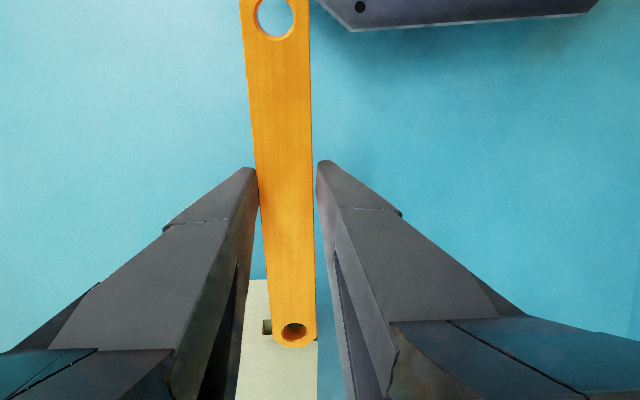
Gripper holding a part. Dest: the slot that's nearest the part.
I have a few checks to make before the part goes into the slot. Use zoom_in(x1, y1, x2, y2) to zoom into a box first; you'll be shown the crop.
zoom_in(170, 170, 400, 400)
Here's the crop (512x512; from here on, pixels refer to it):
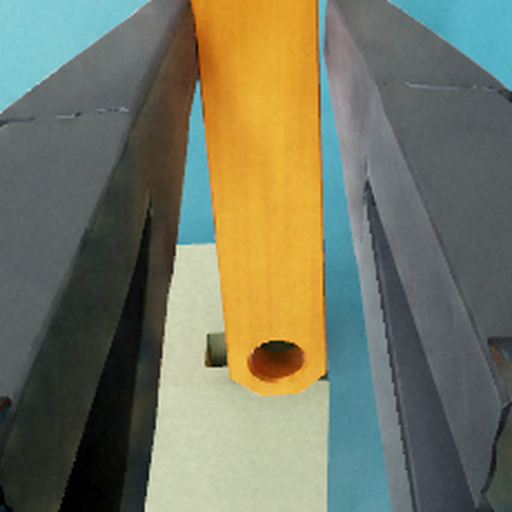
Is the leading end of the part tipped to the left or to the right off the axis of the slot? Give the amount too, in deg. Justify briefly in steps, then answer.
Leading end at [279, 379]
50 mm back along its center line: [261, 90]
If it were straight, that would be at [271, 107]
The difference has a component of 8.4 px to the left
At about 8.42 px/mm, that's 8.4 / 8.42 = 1.0 mm
Its back end leans asin(1.0 / 50) = 1° that way, so its leading end points to the right
Final answer: 1° right
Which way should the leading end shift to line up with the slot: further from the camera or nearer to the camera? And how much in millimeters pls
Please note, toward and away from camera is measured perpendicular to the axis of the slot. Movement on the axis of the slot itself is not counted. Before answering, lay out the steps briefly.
Leading end at [279, 379], slot at [252, 348]
Gap along the axis ≈ 2.1 mm
Pushed straight in, it lands at [279, 388]
Its miss has a component of 42.7 px nearer to the camera
Scale that way ≈ 5.45 px/mm
Offset = 42.7 / 5.45 = 7.8 mm
Final answer: 7.8 mm further
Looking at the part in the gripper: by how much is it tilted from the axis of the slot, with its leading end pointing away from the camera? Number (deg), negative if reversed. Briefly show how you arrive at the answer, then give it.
If it were straight, the part would be seen about 37° from end-on
It's seen about 41° from end-on
Its back end leans 41 - 37 = 4° further from the camera, so its leading end points nearer to the camera
Final answer: -4
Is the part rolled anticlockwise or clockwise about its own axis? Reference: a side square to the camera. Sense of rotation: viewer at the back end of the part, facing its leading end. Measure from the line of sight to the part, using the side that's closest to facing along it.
Clockwise
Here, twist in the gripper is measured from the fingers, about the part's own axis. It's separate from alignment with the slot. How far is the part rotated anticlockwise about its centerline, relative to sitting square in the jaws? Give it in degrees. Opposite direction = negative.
-3
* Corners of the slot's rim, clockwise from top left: [207, 333], [298, 329], [299, 363], [204, 367]
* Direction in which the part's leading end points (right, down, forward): [0.01, 0.88, 0.48]
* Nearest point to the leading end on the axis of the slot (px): [252, 339]
